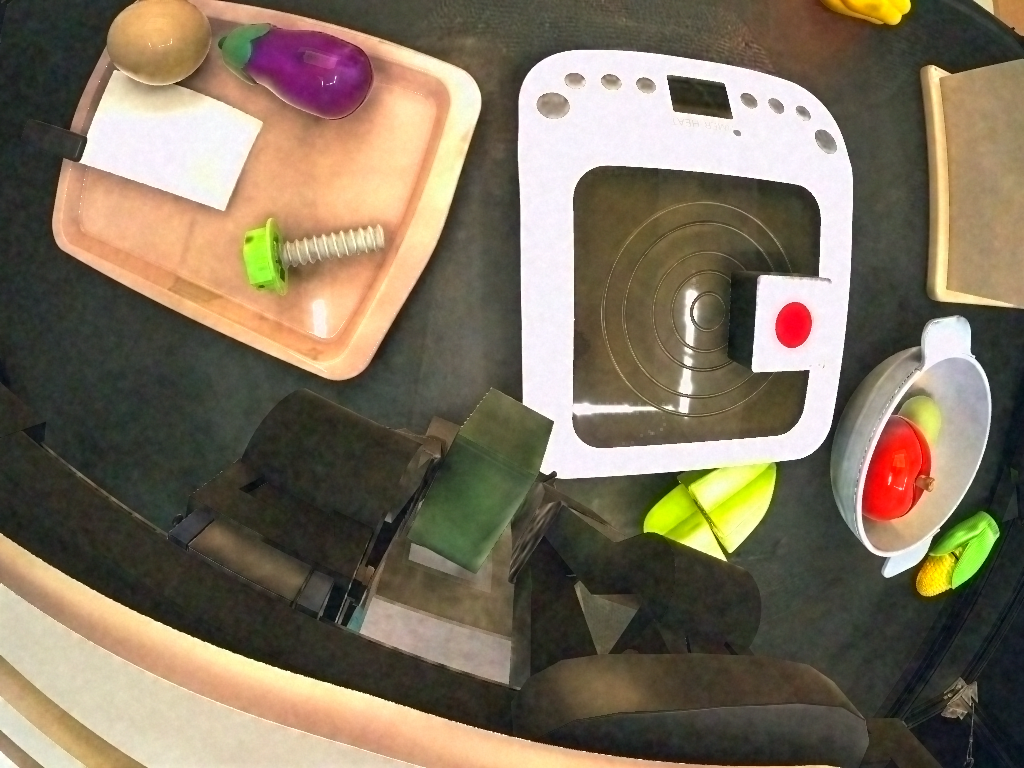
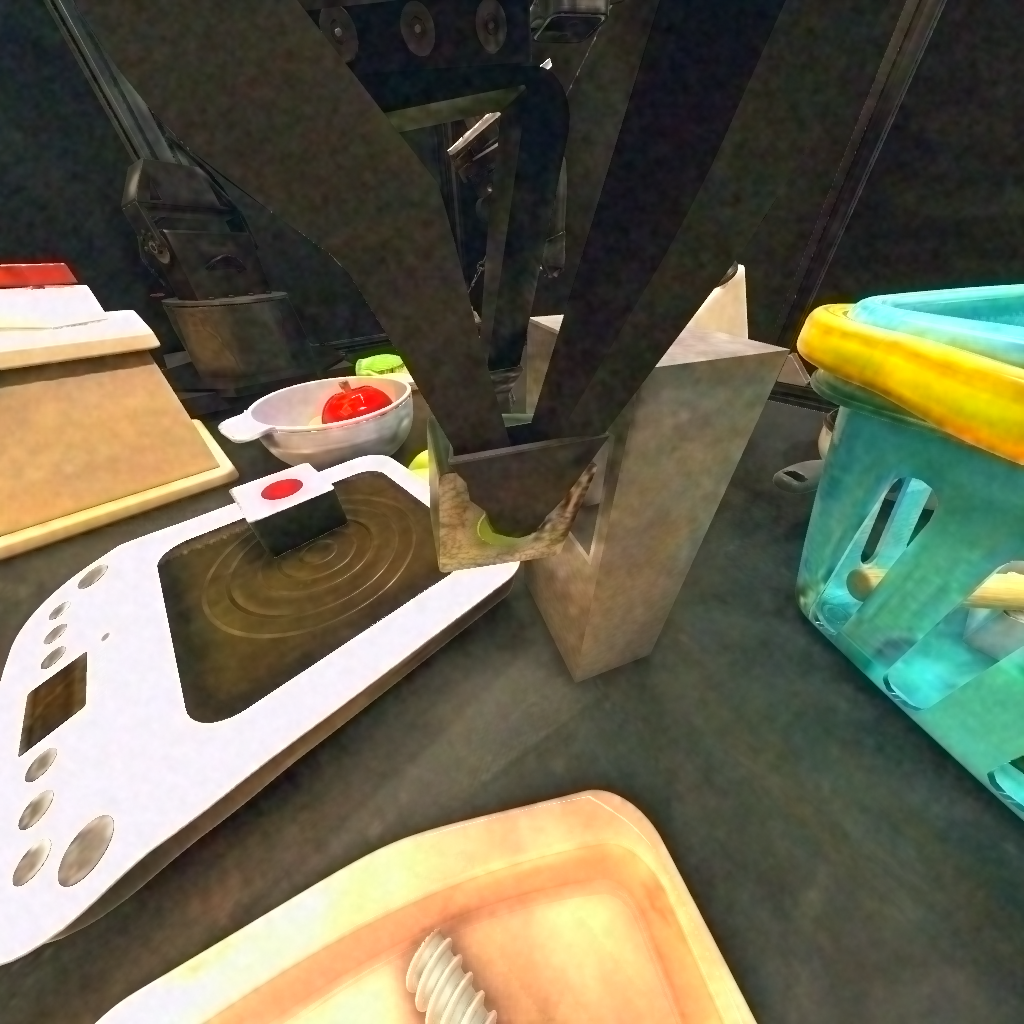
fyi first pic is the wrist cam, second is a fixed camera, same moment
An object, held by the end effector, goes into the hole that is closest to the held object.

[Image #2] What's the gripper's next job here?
Tilt the object's tail end 7° down in the image and 2° farther from the camera, pivoting on its leading end. Roll it 11° counterclockwise, as seen from its tail end. Then slide it straight in.

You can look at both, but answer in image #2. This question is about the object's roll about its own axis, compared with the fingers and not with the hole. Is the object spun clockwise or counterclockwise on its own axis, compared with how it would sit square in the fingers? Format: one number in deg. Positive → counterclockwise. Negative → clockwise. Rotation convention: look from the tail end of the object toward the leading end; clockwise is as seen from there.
-9
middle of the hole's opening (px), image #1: (452, 534)
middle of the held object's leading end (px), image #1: (458, 522)
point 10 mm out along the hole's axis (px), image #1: (464, 509)
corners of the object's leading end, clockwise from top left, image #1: (446, 477), (502, 507), (474, 576), (404, 539)
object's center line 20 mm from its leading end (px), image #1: (485, 473)
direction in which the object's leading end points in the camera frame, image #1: [-0.44, 0.83, 0.35]
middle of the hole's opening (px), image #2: (578, 485)
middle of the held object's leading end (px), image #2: (562, 488)
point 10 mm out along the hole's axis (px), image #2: (547, 492)
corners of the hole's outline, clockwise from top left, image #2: (565, 408), (610, 444), (589, 557), (556, 512)
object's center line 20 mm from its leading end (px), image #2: (496, 494)
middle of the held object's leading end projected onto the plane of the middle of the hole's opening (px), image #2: (578, 485)
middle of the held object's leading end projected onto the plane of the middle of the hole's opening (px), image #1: (452, 535)

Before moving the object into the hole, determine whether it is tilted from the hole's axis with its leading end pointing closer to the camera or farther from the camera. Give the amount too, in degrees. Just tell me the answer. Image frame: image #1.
6° farther

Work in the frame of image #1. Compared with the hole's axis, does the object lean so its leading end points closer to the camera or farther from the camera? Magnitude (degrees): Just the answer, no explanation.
6° farther
